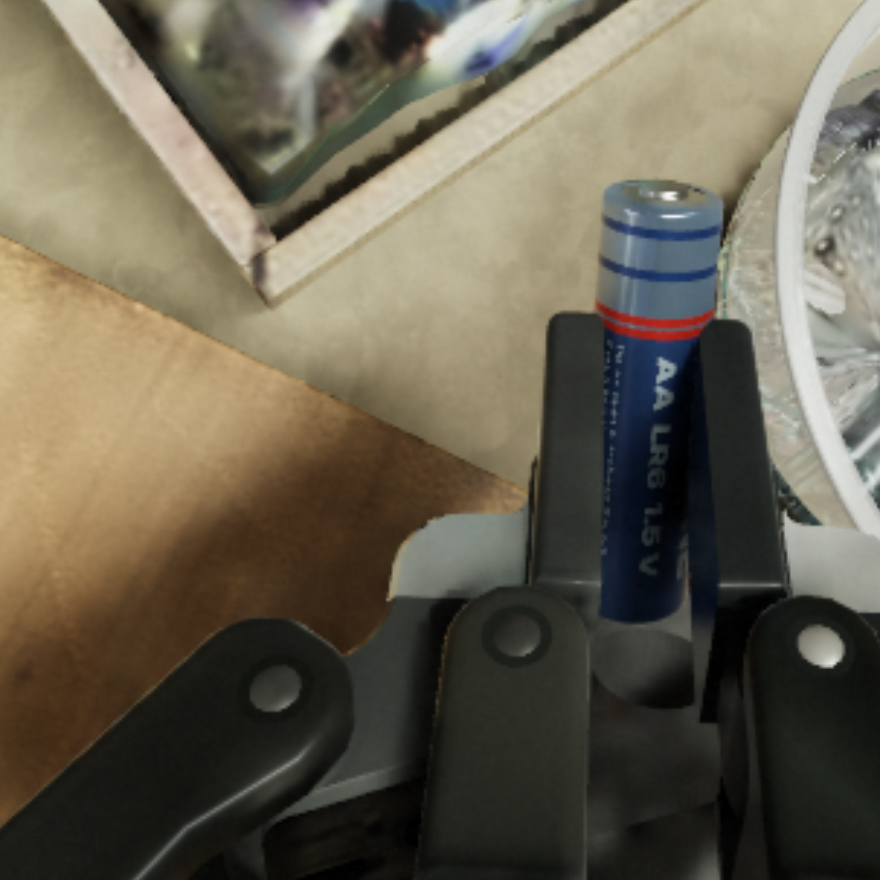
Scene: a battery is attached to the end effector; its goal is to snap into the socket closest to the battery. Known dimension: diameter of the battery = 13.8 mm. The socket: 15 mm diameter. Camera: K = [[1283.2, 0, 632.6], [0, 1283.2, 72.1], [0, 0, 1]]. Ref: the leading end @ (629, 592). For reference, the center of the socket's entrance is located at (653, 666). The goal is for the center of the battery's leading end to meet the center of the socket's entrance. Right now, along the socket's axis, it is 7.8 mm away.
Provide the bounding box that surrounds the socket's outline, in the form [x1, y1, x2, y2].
[591, 628, 715, 709]

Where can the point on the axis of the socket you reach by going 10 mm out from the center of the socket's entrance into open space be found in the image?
(665, 590)

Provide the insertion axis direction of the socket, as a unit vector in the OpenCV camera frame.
[-0.14, 0.98, 0.17]

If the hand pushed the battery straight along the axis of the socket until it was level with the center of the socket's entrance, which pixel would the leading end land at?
(620, 650)

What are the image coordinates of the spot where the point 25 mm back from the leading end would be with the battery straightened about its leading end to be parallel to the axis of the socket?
(659, 397)

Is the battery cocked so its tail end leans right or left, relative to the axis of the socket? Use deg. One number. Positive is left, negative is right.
4

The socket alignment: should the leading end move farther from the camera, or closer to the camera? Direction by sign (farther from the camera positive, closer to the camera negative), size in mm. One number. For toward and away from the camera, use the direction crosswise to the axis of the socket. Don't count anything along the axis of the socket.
-1.8

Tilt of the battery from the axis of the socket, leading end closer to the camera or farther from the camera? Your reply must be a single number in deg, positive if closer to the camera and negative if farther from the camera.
0

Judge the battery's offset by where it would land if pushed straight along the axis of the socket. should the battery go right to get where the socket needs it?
yes

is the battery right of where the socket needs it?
no
